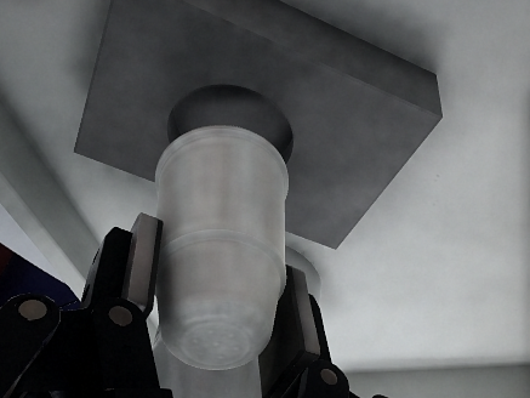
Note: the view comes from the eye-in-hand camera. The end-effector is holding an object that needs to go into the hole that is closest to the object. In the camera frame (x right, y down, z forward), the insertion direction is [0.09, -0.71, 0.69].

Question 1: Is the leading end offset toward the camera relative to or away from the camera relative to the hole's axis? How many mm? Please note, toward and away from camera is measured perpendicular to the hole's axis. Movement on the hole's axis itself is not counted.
3.3 mm toward
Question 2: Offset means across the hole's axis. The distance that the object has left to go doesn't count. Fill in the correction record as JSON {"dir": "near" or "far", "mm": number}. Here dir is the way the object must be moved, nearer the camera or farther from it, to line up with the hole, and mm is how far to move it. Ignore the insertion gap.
{"dir": "far", "mm": 3.3}
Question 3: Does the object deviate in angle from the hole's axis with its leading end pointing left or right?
Left
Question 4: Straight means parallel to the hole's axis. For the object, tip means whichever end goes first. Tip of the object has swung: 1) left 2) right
1
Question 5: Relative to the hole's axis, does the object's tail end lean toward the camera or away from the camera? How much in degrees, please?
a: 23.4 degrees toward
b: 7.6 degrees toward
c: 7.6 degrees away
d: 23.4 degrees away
b
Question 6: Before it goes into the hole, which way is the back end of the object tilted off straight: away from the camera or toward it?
The back end is tilted 7.6° toward the camera.
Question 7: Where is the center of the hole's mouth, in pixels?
(230, 138)
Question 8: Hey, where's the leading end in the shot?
(222, 181)
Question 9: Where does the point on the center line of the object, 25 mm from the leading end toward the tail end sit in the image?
(220, 228)
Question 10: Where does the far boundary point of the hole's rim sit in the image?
(219, 183)
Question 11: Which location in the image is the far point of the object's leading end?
(211, 230)
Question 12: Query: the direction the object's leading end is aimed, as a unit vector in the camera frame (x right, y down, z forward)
[-0.05, -0.64, 0.77]
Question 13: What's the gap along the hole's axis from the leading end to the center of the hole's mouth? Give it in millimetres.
27.2 mm
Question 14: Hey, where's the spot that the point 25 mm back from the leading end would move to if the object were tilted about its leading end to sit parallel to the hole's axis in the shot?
(209, 234)
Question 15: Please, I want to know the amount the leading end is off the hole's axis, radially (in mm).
3.4
